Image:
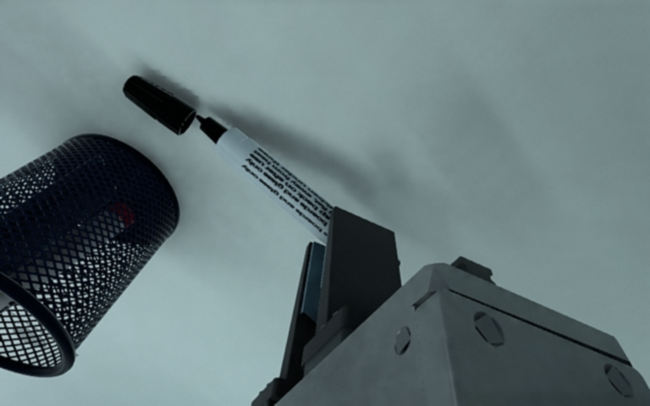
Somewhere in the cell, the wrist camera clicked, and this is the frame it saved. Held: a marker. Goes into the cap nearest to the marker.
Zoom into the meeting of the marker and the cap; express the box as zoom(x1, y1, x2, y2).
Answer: zoom(160, 70, 260, 170)
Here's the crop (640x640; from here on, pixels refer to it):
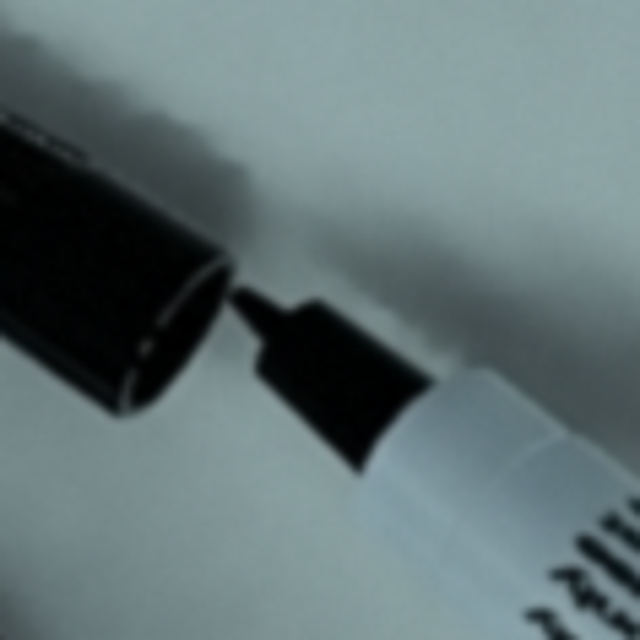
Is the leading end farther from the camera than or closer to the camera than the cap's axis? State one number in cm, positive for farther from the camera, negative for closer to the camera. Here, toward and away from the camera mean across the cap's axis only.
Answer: -0.43
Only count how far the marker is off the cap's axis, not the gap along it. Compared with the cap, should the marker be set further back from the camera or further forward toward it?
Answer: Further back
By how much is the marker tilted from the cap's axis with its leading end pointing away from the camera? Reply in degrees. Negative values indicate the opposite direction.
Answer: 17
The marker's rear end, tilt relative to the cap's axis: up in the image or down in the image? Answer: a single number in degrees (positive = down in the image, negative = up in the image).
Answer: 5
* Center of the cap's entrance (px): (179, 337)
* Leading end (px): (238, 295)
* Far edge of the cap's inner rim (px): (197, 347)
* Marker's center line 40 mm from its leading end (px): (625, 613)
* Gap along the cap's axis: 0.28 cm
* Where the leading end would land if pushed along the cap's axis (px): (206, 274)
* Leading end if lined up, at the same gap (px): (210, 358)
